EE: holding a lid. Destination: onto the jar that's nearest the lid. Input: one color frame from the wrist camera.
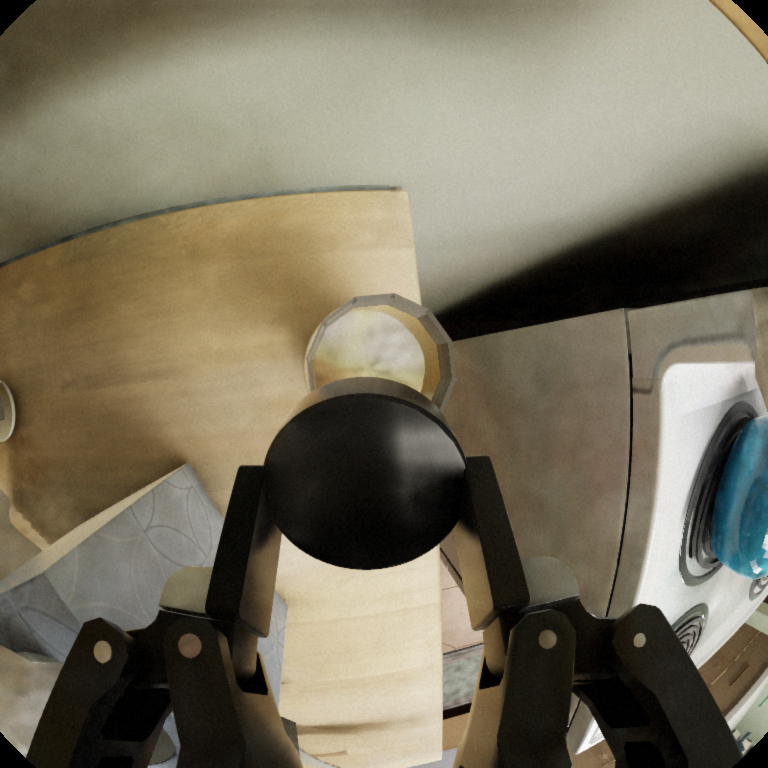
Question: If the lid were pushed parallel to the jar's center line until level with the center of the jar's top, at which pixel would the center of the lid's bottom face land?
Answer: [362, 460]
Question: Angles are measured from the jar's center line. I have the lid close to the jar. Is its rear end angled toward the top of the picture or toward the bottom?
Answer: Bottom
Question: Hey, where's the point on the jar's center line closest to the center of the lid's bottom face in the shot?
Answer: [388, 368]
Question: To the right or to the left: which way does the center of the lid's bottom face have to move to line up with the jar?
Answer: right
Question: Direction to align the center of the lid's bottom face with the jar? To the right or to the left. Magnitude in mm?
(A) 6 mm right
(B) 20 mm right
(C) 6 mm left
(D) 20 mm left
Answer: A
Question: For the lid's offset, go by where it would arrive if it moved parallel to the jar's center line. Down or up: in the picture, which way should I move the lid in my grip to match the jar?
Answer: up
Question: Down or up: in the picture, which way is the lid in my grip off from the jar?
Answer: down
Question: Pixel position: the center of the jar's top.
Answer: [384, 368]
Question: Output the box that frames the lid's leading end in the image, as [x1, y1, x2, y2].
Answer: [274, 376, 457, 539]
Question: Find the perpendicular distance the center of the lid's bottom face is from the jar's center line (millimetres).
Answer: 26 mm
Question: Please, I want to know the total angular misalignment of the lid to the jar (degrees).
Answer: 14°
